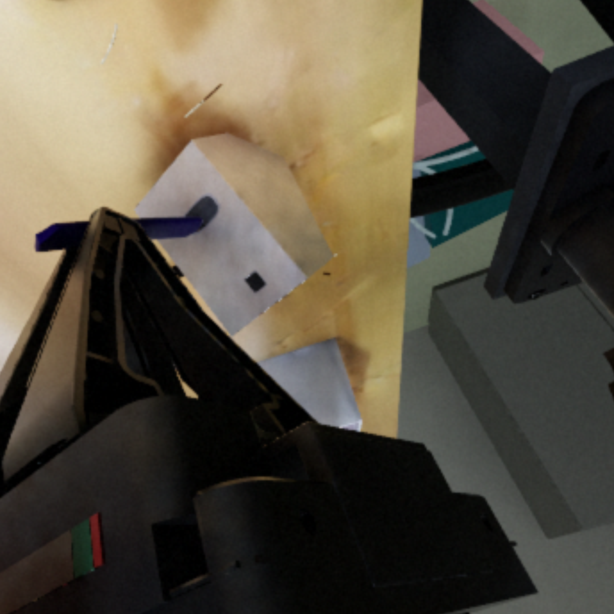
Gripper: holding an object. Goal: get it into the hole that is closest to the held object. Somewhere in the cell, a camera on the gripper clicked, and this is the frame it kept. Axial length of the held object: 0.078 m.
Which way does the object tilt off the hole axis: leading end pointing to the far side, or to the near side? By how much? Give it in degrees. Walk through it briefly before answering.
Leading end at (196, 226)
50 mm back along its center line: (111, 232)
If it were straight, that would be at (108, 264)
The difference has a component of 12.0 px to the near side
At about 2.37 px/mm, that's 12.0 / 2.37 = 5.1 mm
Its back end leans asin(5.1 / 50) = 6° that way, so its leading end points to the far side
Final answer: 6 degrees to the far side
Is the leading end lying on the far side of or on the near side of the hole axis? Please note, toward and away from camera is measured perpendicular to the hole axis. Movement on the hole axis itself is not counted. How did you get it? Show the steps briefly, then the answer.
Leading end at (196, 226), hole at (200, 214)
Gap along the axis ≈ 0.2 mm
Pushed straight in, it lands at (197, 226)
Its miss has a component of 8.0 px to the far side
Scale that way ≈ 2.18 px/mm
Offset = 8.0 / 2.18 = 3.7 mm
Final answer: Far side
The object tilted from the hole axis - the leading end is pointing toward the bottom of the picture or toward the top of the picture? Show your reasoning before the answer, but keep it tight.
Leading end at (196, 226)
50 mm back along its center line: (111, 232)
If it were straight, that would be at (108, 264)
The difference has a component of 28.1 px toward the top of the picture
At about 3.33 px/mm, that's 28.1 / 3.33 = 8.4 mm
Its back end leans asin(8.4 / 50) = 10° that way, so its leading end points toward the bottom of the picture
Final answer: Down
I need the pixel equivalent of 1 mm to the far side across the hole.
2.2
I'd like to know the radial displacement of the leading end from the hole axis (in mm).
5.1
